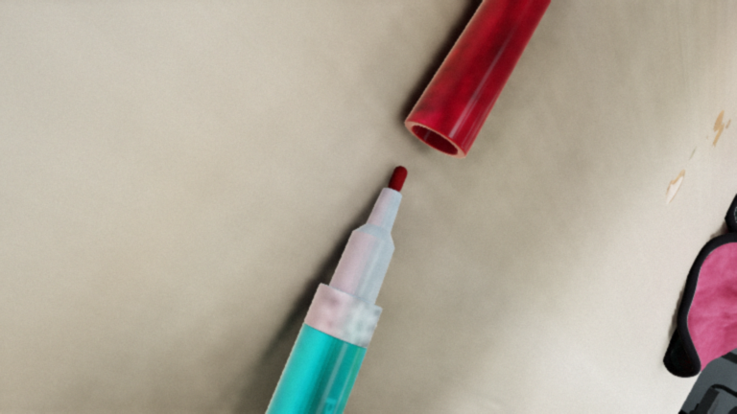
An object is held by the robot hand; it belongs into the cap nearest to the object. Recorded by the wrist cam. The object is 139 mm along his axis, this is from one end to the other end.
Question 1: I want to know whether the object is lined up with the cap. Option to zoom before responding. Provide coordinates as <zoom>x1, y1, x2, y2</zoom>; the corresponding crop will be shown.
<zoom>300, 120, 480, 300</zoom>
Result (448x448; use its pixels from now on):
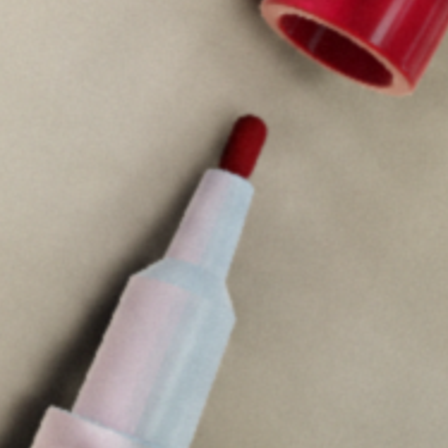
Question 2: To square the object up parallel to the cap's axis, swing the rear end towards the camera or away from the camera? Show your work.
If it were straight, the object would be seen about 81° from end-on
It's seen about 71° from end-on
Its rear end leans 81 - 71 = 10° towards the camera, so its leading end points away from the camera
Answer: away
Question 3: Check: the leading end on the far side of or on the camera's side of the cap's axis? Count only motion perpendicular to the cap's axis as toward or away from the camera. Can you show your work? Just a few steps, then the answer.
Leading end at [255, 117], cap at [334, 51]
Gap along the axis ≈ 8.3 mm
Pushed straight in, it lands at [297, 47]
Its miss has a component of 15.9 px away from the camera
Scale that way ≈ 2.49 px/mm
Offset = 15.9 / 2.49 = 6.4 mm
Answer: far side
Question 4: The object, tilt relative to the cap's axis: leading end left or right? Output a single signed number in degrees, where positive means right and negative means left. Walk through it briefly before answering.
Leading end at [255, 117]
30 mm back along its center line: [144, 395]
If it were straight, that would be at [101, 372]
The difference has a component of 47.9 px right
At about 10.26 px/mm, that's 47.9 / 10.26 = 4.7 mm
Its rear end leans asin(4.7 / 30) = 9° that way, so its leading end points left
Answer: -9
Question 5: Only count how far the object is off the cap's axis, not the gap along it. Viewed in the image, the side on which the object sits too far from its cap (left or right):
Left
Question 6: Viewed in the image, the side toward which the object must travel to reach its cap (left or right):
Right
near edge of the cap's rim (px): [344, 36]
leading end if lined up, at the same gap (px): [290, 125]
